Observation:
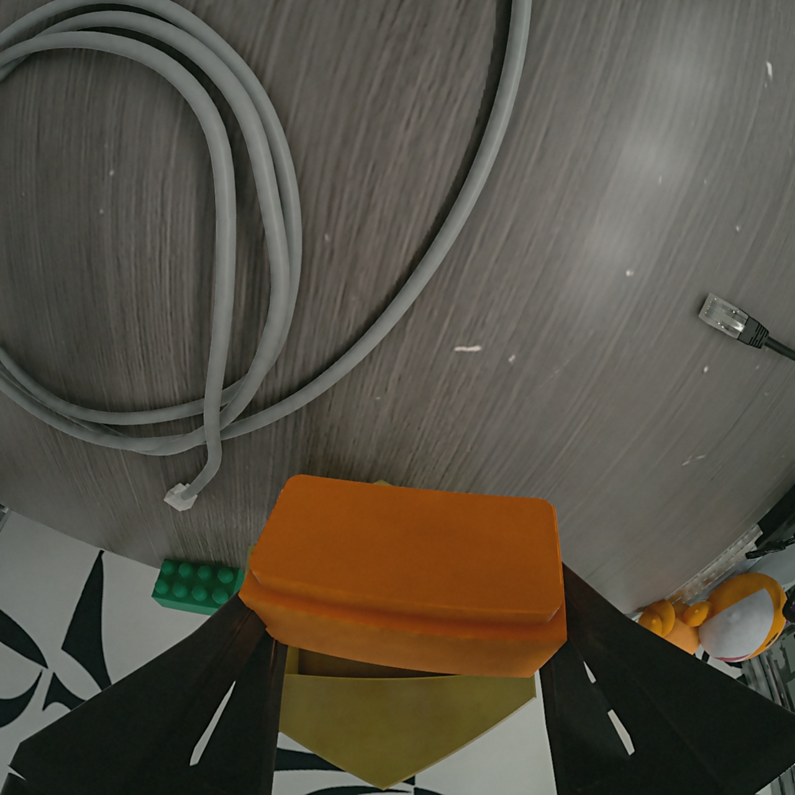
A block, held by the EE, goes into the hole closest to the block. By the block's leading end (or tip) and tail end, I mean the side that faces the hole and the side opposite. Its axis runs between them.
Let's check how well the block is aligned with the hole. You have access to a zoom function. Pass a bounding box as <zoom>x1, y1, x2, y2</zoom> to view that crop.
<zoom>180, 385, 590, 795</zoom>
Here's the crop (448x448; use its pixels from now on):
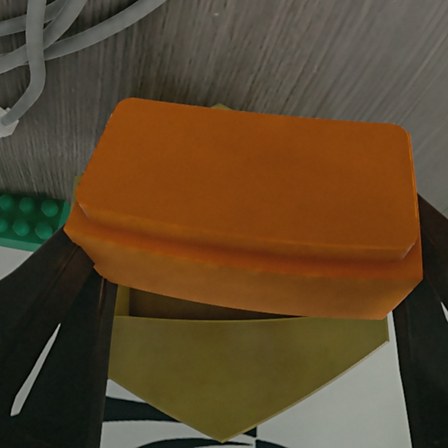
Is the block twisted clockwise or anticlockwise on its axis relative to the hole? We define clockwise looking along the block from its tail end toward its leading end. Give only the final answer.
Clockwise
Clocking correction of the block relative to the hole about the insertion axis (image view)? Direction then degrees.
CCW 10 deg
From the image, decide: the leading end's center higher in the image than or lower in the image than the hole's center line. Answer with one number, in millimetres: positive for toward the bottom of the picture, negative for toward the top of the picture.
-2.3
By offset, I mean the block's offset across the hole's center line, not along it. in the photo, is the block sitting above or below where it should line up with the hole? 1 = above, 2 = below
1
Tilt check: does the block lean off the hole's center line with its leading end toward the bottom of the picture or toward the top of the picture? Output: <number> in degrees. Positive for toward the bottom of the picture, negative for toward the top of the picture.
+15
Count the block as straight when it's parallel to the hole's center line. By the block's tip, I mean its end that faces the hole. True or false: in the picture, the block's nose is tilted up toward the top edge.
False
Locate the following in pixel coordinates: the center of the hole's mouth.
(219, 266)
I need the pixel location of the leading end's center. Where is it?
(250, 245)
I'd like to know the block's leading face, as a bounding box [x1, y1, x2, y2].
[103, 170, 383, 319]
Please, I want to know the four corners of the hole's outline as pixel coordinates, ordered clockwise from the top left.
(117, 210), (323, 207), (332, 315), (110, 316)
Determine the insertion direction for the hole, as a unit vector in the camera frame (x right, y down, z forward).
[0.03, 0.63, 0.77]
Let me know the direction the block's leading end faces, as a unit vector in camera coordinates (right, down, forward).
[0.03, 0.81, 0.58]
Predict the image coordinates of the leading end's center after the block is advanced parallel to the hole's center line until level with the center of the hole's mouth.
(251, 259)
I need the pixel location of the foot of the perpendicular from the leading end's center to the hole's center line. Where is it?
(209, 254)
